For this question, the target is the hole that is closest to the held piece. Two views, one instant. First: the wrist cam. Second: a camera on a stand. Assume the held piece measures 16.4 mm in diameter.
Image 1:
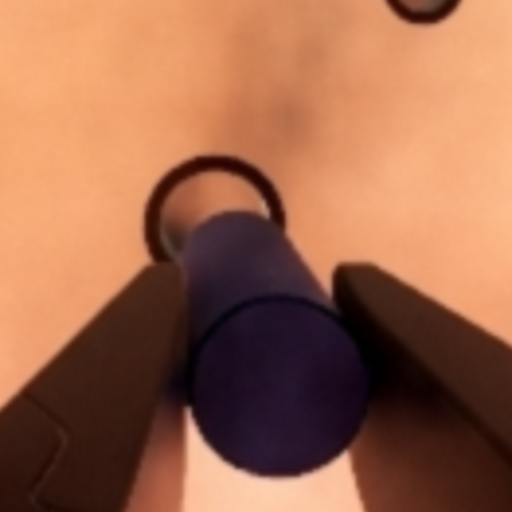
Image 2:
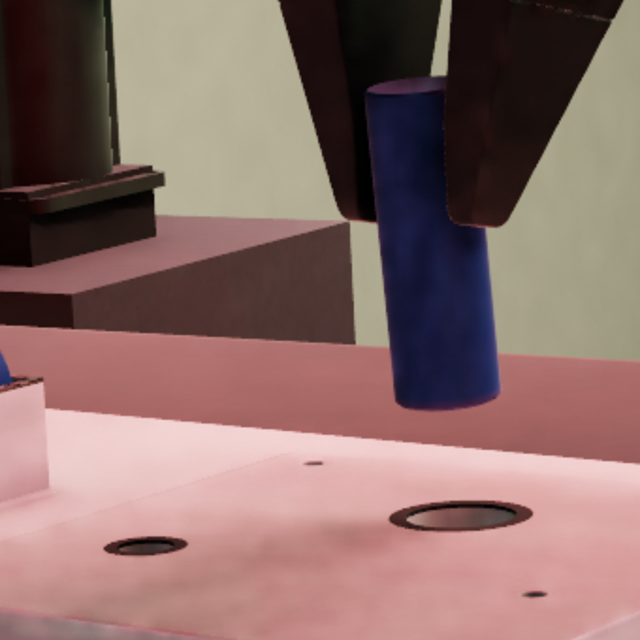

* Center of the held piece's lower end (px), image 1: [237, 269]
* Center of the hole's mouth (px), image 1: [214, 225]
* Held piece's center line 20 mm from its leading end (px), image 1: [250, 305]
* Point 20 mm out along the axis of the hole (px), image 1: [221, 262]
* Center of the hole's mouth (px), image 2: [460, 515]
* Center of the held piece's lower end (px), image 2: [448, 398]
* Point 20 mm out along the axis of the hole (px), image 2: [455, 387]
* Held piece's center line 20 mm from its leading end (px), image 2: [436, 271]
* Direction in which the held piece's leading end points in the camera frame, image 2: [0.11, 0.98, 0.18]
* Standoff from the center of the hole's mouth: 17.8 mm
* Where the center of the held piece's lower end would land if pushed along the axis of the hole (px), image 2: [453, 512]
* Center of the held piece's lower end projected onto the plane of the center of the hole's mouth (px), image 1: [230, 235]
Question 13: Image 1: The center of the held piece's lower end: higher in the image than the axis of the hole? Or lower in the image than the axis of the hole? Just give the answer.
Lower
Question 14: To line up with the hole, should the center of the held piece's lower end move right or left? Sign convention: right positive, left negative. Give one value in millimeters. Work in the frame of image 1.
-2.4
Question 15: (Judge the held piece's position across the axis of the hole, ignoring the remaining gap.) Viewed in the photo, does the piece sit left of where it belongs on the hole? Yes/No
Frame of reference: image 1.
No
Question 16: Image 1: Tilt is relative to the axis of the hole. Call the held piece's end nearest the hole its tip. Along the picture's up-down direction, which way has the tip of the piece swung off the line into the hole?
Downward
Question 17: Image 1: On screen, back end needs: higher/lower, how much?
Lower, 4.5°
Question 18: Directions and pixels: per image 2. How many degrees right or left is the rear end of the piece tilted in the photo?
2.9° left.
